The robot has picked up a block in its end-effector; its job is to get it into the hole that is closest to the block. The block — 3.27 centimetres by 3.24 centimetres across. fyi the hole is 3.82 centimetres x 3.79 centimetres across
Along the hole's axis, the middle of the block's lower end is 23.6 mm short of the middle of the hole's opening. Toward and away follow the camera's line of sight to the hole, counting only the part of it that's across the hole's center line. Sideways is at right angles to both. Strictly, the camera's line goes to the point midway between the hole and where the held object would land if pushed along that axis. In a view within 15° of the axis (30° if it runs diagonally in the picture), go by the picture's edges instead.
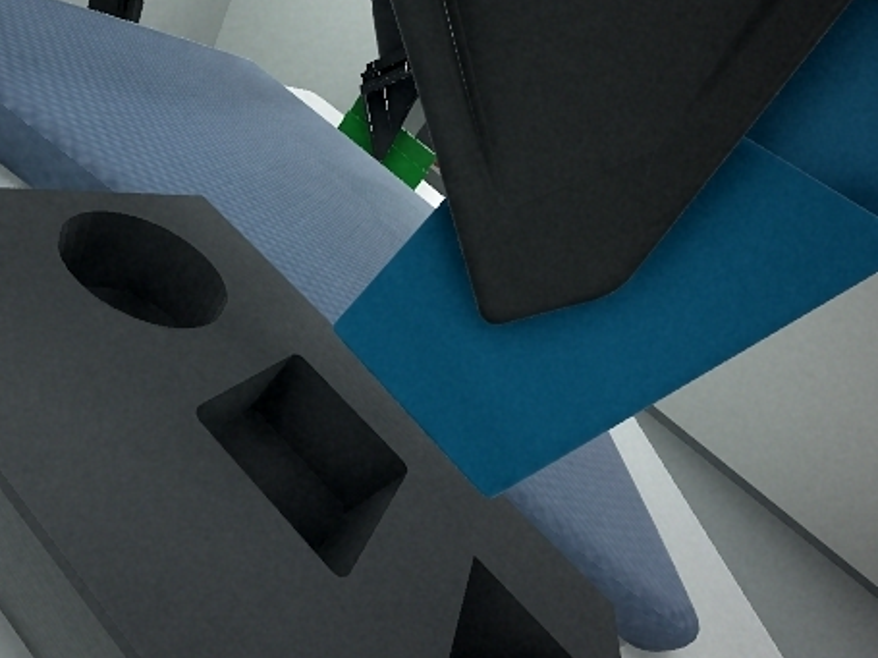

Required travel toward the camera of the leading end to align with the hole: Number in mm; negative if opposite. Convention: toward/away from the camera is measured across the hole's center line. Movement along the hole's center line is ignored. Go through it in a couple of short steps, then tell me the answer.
Leading end at (434, 387), hole at (315, 443)
Gap along the axis ≈ 23.6 mm
Pushed straight in, it lands at (347, 456)
Its miss has a component of 15.2 px away from the camera
Scale that way ≈ 3.02 px/mm
Offset = 15.2 / 3.02 = 5.0 mm
=> 5.0
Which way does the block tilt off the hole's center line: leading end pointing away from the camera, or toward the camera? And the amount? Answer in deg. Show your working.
If it were straight, the block would be seen about 68° from end-on
It's seen about 72° from end-on
Its tail end leans 72 - 68 = 4° away from the camera, so its leading end points toward the camera
=> Toward, 4°
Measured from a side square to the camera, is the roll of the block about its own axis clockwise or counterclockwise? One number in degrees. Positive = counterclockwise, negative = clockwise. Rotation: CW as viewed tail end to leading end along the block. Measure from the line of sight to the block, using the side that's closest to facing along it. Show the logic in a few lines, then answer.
Across its leading end, its midline runs from (370, 321) to (507, 464)
Square to the camera, that would run from (368, 321) to (507, 462)
So it's rolled about 3° clockwise
=> -3
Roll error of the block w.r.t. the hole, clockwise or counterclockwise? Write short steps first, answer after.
Across its leading end, its midline runs from (370, 321) to (507, 464)
Matched to the hole, that would run from (365, 322) to (508, 458)
So it's rolled about 9° clockwise
=> Clockwise
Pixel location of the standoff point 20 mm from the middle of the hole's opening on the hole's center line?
(383, 382)
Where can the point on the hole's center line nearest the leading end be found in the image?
(398, 368)
